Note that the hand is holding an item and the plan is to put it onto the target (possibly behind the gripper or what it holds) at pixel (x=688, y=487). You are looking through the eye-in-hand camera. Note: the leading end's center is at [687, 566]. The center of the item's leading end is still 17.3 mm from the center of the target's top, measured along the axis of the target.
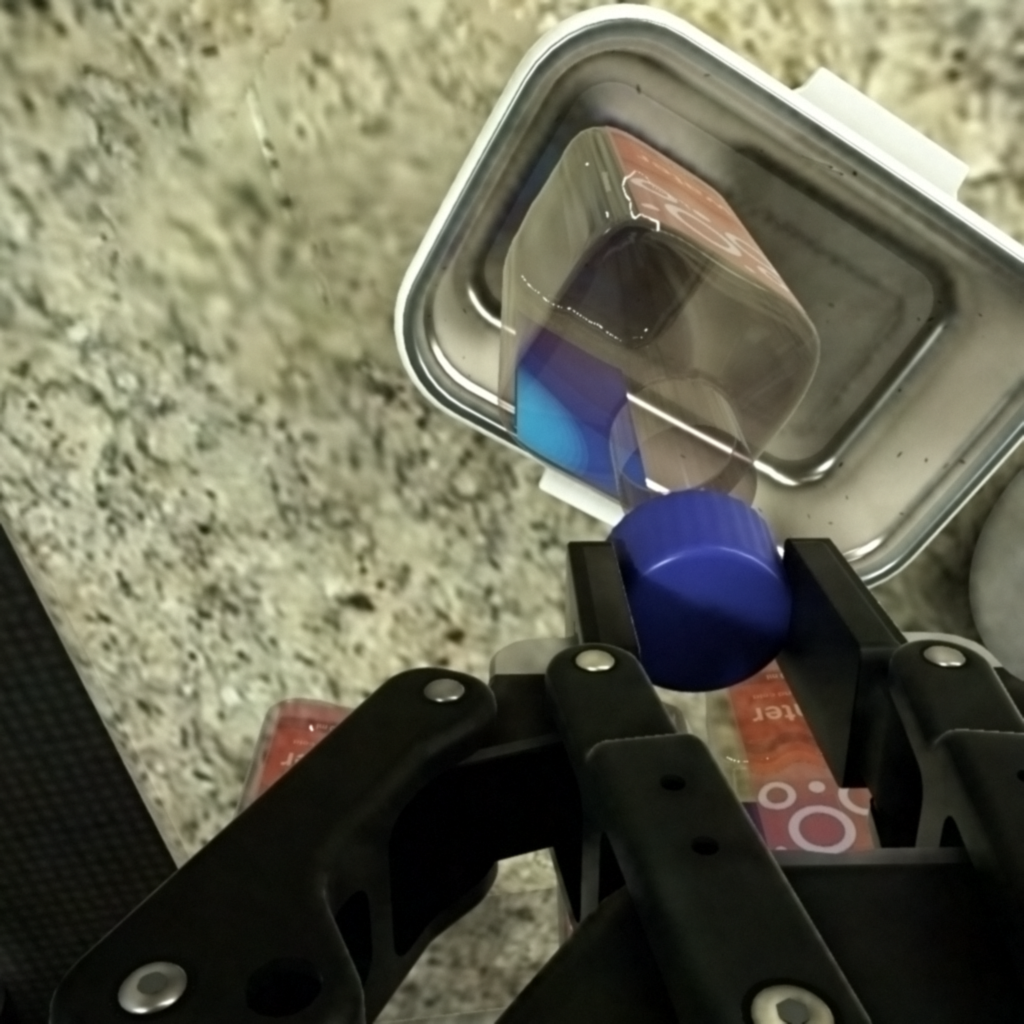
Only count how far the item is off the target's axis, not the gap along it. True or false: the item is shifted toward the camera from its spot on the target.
False
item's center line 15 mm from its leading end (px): [700, 619]
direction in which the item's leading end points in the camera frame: [-0.01, -0.52, 0.85]
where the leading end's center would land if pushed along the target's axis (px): [674, 516]
